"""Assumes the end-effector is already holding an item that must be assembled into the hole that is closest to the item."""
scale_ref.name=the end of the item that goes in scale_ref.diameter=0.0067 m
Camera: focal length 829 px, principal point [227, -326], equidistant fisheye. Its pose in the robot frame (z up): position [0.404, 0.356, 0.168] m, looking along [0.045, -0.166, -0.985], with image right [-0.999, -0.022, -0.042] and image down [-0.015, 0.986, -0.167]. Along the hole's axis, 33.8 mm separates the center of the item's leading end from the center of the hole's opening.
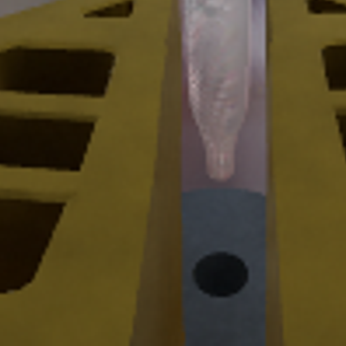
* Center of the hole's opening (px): [220, 274]
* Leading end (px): [220, 169]
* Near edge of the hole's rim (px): [221, 297]
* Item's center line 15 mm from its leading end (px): [219, 95]
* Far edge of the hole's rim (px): [220, 252]
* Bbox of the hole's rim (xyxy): [193, 252, 248, 297]
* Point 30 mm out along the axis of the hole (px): [218, 172]
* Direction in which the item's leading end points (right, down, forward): [0.00, 0.94, 0.35]
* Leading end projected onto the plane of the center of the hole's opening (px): [222, 285]
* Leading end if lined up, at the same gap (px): [218, 156]
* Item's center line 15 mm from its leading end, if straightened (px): [219, 96]
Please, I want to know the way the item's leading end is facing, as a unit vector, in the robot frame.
[0.00, 0.86, -0.50]
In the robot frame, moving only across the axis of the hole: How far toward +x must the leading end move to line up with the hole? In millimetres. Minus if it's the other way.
+0.3
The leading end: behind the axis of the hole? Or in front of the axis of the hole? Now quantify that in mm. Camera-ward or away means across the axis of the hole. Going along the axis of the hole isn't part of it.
2.2 mm in front
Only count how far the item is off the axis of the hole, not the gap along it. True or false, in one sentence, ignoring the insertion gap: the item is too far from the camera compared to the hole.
False, it is not too far from the camera.
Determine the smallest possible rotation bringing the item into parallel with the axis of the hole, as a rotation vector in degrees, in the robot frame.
[0, 0, 0]
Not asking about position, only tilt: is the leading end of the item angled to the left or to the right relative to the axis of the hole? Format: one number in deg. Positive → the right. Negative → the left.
+0.1
